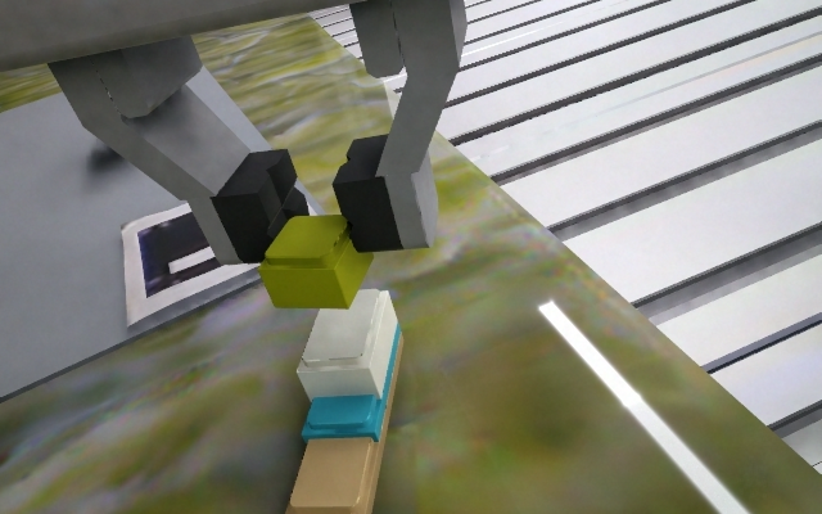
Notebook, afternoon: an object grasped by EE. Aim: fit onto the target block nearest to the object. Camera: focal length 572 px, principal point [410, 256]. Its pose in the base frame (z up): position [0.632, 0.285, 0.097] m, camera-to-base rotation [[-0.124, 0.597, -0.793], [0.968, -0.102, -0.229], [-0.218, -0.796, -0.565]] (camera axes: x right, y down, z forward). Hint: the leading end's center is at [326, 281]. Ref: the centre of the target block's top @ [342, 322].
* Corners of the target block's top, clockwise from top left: [324, 292], [381, 287], [362, 357], [298, 361]
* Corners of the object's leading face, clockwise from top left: [306, 258], [374, 257], [349, 309], [274, 308]
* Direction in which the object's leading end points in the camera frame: [0.21, 0.79, 0.57]

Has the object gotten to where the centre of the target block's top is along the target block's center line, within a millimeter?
No
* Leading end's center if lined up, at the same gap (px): [323, 275]
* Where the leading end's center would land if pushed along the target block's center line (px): [344, 329]
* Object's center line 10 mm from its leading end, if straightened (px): [310, 241]

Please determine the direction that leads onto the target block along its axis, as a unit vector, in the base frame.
[0.00, 0.00, -1.00]

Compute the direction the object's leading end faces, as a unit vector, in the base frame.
[-0.01, -0.01, -1.00]

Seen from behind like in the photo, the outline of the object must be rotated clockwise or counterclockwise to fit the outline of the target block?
counterclockwise

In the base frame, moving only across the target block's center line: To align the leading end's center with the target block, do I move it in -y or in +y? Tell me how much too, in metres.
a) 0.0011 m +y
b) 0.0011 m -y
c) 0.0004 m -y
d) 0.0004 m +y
b

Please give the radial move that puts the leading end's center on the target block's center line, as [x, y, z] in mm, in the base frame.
[-2.3, -1.1, 0.0]

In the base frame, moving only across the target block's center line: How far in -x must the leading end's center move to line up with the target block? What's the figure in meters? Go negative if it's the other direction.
0.0023

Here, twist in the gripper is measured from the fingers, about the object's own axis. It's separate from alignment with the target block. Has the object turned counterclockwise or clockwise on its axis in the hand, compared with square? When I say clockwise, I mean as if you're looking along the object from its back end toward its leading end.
Clockwise

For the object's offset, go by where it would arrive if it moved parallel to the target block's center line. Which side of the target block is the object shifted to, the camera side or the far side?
The camera side, 2.5 mm.

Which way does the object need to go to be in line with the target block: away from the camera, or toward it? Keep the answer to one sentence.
It needs to go away from the camera.

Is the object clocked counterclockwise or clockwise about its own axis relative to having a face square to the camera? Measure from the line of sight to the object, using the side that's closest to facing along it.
Clockwise
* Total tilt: 0.9 deg
